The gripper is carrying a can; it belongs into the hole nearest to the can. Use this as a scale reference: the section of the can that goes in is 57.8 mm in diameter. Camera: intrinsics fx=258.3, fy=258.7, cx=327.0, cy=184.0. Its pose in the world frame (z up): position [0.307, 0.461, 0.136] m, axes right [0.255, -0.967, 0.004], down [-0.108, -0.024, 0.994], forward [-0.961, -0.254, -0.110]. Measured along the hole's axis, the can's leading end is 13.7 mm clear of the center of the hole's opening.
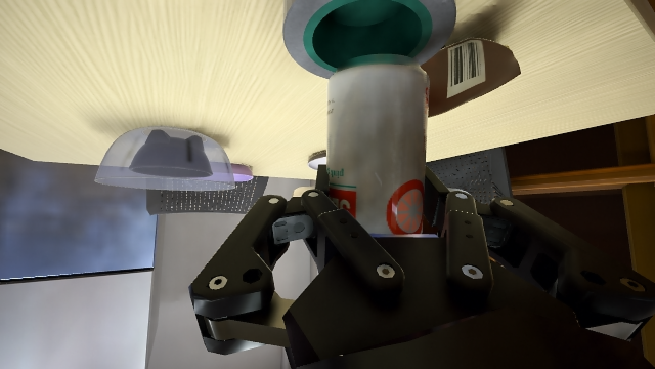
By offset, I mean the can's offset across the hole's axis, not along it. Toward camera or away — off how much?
4.8 mm away from the camera.
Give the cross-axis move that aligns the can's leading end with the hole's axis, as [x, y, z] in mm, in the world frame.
[1.7, 7.5, 0.0]
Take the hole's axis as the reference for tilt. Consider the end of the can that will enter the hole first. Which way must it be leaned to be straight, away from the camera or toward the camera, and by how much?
Away from the camera, 12°
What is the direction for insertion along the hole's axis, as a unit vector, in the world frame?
[0.00, 0.00, -1.00]
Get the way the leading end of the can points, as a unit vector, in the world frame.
[0.21, 0.04, -0.98]
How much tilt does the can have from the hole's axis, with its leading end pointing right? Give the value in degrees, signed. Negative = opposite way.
3
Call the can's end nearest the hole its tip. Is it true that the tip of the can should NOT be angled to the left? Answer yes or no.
no
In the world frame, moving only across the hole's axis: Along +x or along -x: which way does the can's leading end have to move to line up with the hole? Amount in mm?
+x, 1.7 mm
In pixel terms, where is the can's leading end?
[376, 68]
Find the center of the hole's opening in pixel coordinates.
[365, 42]
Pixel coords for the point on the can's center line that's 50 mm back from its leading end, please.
[374, 155]
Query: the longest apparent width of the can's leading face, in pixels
84 px
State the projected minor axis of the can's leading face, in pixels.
28 px
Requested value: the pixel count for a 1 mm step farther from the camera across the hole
1.1
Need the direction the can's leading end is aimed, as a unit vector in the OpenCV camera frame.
[0.01, -0.99, -0.11]
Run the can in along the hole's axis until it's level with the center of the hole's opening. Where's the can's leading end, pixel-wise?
[376, 46]
